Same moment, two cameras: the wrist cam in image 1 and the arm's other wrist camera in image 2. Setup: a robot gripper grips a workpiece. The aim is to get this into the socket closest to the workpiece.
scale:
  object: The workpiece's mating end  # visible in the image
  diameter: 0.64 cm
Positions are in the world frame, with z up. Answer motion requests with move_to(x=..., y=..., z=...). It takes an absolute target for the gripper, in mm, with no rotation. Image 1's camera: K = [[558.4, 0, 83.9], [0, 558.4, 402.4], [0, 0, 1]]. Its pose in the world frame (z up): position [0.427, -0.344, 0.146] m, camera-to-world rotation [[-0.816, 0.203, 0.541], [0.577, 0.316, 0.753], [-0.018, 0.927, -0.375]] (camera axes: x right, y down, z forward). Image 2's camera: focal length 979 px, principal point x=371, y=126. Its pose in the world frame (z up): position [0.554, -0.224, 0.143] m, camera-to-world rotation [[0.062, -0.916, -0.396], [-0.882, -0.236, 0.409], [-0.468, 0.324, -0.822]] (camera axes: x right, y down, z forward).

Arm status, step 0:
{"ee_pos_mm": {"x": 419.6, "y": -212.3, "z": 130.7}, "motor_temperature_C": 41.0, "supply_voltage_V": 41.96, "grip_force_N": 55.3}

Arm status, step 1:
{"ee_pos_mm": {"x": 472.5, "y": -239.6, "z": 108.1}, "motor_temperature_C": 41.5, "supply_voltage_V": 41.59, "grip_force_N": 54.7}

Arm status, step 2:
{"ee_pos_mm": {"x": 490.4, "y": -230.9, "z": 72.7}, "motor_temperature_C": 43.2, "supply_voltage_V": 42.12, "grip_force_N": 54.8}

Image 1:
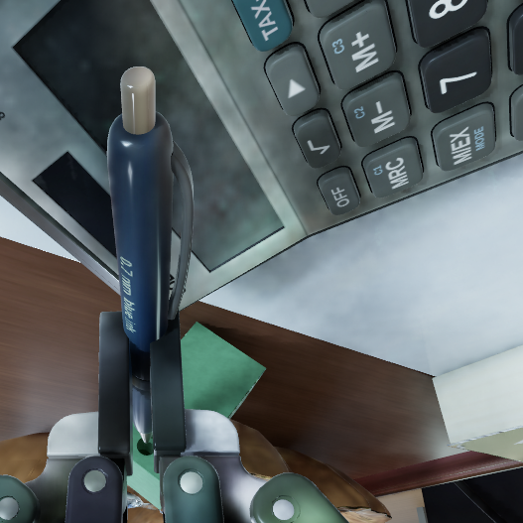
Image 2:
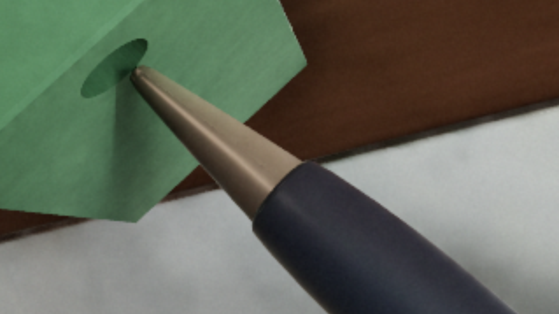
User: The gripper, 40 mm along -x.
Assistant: move_to(x=450.4, y=-230.9, z=72.7)
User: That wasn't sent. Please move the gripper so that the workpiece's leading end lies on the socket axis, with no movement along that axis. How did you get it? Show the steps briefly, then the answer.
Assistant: Now at {"x": 490.4, "y": -230.9, "z": 72.7}
Move by {"x": -0.1, "y": 0.0, "z": 1.6}
x: 490.4 - 0.1 = 490.3
y: -230.9 + 0.0 = -230.9
z: 72.7 + 1.6 = 74.3
=> move_to(x=490.3, y=-230.9, z=74.3)
